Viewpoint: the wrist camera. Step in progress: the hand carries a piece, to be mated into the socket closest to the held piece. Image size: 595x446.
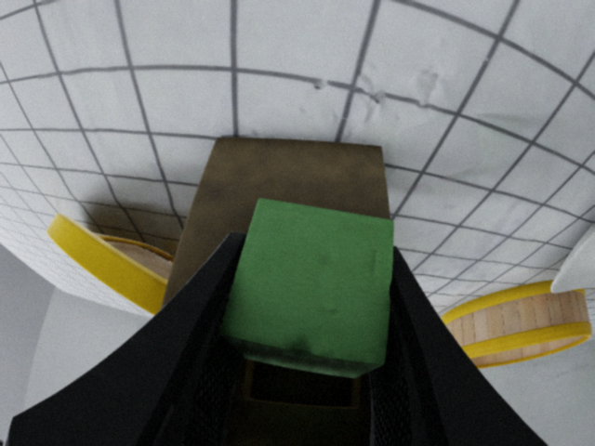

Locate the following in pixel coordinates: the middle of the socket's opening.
(305,348)

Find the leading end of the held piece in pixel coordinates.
(310,315)

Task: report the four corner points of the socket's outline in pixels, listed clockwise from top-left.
(257,289), (362,296), (359,408), (241,399)

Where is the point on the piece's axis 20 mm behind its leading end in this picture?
(313,293)

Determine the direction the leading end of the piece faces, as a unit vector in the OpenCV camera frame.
[0.00, 0.56, 0.83]

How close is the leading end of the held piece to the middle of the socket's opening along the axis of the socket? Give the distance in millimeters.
Unclear when looking along the axis: about 0 to 3 mm. A side view would help.

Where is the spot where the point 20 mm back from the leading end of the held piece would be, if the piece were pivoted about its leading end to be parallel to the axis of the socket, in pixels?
(312,294)

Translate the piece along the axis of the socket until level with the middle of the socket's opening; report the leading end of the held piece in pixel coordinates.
(310,316)

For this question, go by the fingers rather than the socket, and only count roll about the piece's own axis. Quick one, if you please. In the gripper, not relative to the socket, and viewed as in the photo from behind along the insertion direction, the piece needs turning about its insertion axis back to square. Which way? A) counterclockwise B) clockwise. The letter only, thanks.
A

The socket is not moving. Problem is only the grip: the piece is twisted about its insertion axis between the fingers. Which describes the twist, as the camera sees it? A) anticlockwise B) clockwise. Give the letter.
B

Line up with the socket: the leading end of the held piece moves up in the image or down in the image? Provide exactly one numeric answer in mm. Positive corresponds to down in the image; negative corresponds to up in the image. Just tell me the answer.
10.3

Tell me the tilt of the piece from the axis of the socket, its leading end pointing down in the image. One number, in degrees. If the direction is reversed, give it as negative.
1

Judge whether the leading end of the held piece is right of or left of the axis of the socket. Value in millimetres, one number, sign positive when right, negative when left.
1.6

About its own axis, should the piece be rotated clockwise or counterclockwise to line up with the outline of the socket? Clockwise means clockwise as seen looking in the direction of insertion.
counterclockwise

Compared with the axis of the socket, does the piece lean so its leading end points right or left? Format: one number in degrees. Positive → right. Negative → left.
-1

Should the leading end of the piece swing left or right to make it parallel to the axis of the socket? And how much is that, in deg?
1° right
